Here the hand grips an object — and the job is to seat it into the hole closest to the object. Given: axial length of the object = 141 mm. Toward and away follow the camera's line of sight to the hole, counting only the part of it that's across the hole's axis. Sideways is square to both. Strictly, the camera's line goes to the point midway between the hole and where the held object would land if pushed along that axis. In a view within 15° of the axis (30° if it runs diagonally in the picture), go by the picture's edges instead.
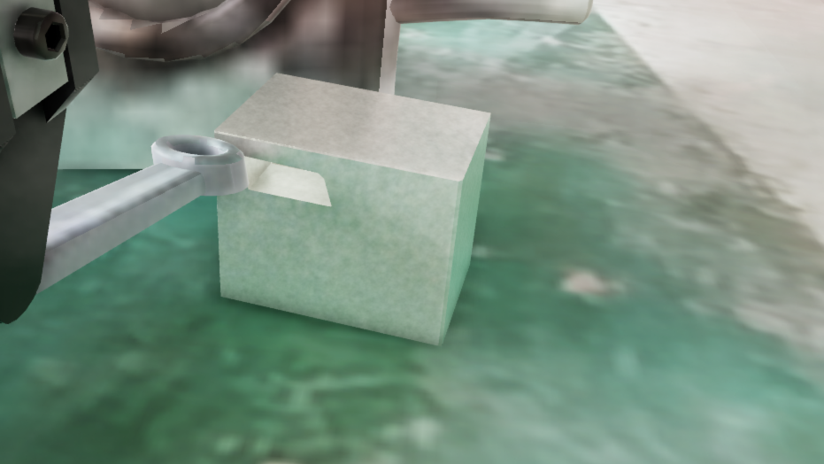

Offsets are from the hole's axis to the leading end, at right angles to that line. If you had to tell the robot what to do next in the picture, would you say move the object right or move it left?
I'd say move it right.

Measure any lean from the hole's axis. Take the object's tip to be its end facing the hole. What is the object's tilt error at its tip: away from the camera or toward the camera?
The tip is off by 12° away from the camera.

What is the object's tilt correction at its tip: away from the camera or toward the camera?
The tip needs 12° toward the camera.

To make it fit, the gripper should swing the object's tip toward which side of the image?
Left
